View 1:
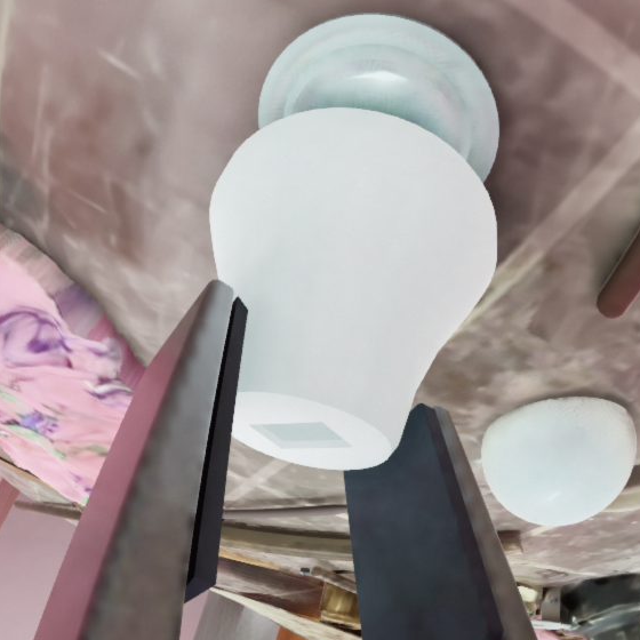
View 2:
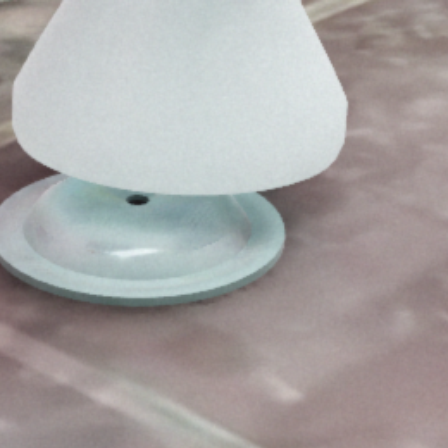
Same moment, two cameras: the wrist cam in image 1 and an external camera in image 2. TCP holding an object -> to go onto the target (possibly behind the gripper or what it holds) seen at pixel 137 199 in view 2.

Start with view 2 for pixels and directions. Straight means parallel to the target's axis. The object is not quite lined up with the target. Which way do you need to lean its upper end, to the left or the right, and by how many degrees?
To the left, 2°
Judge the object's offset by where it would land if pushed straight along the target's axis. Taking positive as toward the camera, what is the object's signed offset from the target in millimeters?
-14.9 mm
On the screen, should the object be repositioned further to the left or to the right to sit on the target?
It should be repositioned further to the left.
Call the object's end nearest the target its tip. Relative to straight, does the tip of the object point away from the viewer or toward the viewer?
toward
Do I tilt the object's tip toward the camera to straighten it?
No.
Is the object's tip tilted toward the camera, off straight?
Yes.
